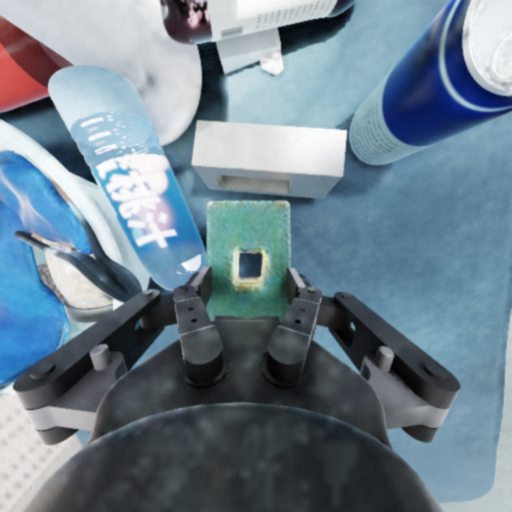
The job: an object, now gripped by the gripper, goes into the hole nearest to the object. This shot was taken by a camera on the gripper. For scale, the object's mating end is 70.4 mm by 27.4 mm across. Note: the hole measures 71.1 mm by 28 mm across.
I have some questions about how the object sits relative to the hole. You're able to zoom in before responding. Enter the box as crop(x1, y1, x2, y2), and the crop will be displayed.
crop(160, 100, 400, 340)
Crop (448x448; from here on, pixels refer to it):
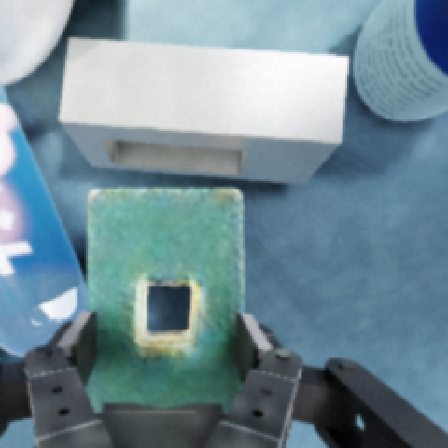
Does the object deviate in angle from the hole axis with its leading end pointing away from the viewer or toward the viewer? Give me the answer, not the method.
toward
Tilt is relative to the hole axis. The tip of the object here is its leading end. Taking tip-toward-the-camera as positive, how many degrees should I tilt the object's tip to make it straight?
-4.4 degrees
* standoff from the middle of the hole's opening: 23 mm
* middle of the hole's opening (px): (174, 158)
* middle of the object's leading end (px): (166, 194)
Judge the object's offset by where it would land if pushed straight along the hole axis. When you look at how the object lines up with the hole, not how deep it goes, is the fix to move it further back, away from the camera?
Yes
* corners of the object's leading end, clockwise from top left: (90, 185), (240, 186), (230, 200), (104, 200)
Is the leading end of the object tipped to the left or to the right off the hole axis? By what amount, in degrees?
left, 6.3°
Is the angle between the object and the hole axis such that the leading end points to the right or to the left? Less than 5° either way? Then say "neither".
left
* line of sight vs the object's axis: 75.8°
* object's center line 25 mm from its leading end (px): (166, 246)
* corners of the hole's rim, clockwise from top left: (99, 138), (247, 151), (239, 175), (113, 164)
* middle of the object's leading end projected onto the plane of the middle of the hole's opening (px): (171, 148)
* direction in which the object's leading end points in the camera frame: [0.00, -1.00, -0.04]
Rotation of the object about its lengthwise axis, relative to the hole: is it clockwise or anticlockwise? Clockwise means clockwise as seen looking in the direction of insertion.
clockwise
